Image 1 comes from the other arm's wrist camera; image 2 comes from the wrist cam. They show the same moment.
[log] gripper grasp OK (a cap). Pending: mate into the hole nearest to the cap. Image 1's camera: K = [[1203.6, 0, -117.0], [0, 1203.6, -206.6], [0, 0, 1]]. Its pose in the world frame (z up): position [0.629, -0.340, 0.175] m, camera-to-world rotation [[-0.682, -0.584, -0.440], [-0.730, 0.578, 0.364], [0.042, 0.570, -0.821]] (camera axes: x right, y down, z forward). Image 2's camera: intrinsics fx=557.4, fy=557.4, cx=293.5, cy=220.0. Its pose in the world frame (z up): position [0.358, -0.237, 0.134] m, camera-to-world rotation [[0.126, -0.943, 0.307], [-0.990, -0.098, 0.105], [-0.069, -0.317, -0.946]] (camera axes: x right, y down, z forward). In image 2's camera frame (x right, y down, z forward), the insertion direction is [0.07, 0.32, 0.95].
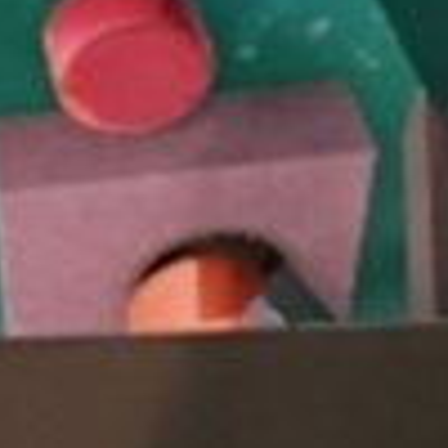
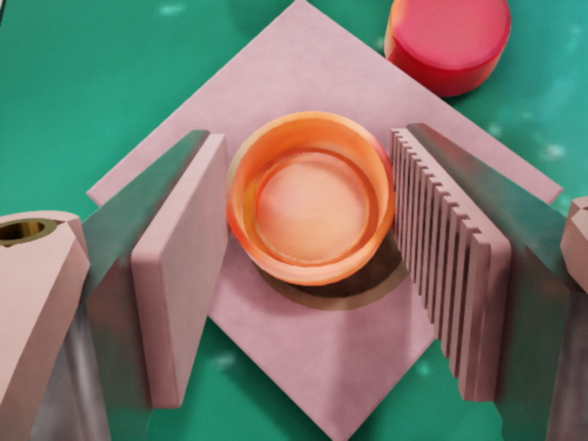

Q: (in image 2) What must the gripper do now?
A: Swing the cap's back end 4° left, pivoting on its leading end. Move the cap 4.7 mm right and 1.2 mm to the near side. Then guide it straight in.
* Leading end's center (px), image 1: (197, 300)
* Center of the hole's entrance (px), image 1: (213, 280)
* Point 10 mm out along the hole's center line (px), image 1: (225, 321)
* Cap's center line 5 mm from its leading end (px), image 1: (204, 321)
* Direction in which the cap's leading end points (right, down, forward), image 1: [-0.10, -0.54, 0.84]
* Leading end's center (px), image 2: (310, 212)
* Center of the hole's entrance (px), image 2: (333, 220)
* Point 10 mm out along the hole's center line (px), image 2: (333, 204)
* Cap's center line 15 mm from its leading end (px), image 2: (312, 187)
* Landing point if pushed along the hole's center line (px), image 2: (311, 216)
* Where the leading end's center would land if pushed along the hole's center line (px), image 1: (194, 289)
